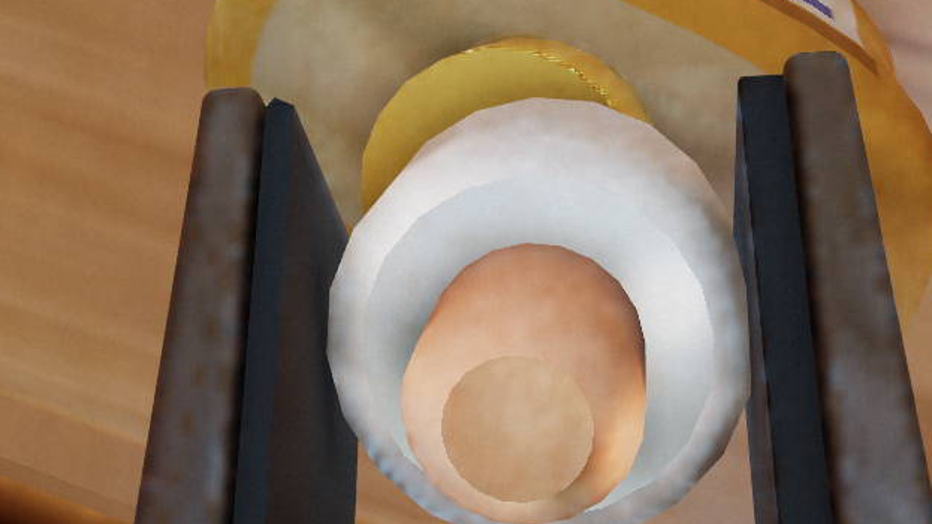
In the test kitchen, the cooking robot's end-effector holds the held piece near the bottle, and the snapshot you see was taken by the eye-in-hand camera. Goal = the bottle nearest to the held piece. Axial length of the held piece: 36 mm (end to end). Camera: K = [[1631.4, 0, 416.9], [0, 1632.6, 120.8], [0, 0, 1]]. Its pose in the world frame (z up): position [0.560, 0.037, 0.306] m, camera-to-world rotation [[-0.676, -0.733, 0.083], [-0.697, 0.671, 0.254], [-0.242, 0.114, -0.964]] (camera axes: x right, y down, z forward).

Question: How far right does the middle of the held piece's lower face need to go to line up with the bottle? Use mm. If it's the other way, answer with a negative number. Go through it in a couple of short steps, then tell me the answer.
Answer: Leading end at (550,283), bottle at (497,191)
Gap along the axis ≈ 8.2 mm
Pushed straight on, it lands at (565,264)
Its miss has a component of 69.3 px right
Scale that way ≈ 11.29 px/mm
Offset = 69.3 / 11.29 = 6.1 mm
Final answer: -6.1
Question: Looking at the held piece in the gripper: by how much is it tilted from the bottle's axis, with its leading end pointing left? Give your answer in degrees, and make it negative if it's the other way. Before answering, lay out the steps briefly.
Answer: Leading end at (550,283)
30 mm back along its center line: (524,398)
If it were straight, that would be at (474,381)
The difference has a component of 49.0 px right
At about 15.26 px/mm, that's 49.0 / 15.26 = 3.2 mm
Its tail end leans asin(3.2 / 30) = 6° that way, so its leading end points left
Final answer: +6
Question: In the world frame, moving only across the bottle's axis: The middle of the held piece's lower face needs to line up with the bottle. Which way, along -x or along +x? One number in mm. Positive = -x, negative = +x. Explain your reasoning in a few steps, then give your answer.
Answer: Move right ≈ -6.1 mm, along [-0.70, -0.72, 0.00]
Move down in the image ≈ -6.1 mm, along [-0.72, 0.70, 0.00]
x: -6.1 × -0.7 + -6.1 × -0.72 = 8.7 mm
Final answer: -8.7
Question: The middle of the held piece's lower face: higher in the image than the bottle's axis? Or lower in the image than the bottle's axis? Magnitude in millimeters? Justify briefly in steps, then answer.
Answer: Leading end at (550,283), bottle at (497,191)
Gap along the axis ≈ 8.2 mm
Pushed straight on, it lands at (565,264)
Its miss has a component of 69.2 px down in the image
Scale that way ≈ 11.27 px/mm
Offset = 69.2 / 11.27 = 6.1 mm
Final answer: Lower, 6.1 mm
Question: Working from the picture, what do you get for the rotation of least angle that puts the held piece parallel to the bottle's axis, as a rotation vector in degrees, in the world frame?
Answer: [-3, 6, 0]
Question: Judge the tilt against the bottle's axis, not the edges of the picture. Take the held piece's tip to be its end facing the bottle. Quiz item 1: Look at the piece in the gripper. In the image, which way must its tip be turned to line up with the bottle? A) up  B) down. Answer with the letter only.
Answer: B
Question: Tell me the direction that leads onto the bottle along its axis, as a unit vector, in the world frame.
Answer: [0.00, 0.00, -1.00]
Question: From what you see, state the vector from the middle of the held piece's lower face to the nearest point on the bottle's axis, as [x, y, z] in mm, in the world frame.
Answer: [8.7, 0.1, 0.0]
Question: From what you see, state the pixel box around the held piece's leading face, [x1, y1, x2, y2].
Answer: [365, 98, 741, 463]
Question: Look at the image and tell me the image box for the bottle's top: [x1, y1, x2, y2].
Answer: [359, 48, 640, 331]
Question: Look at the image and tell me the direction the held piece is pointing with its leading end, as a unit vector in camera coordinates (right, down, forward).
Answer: [0.14, -0.15, 0.98]
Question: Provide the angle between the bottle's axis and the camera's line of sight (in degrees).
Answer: 14 degrees
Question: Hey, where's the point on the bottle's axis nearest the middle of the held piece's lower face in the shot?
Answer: (477,207)
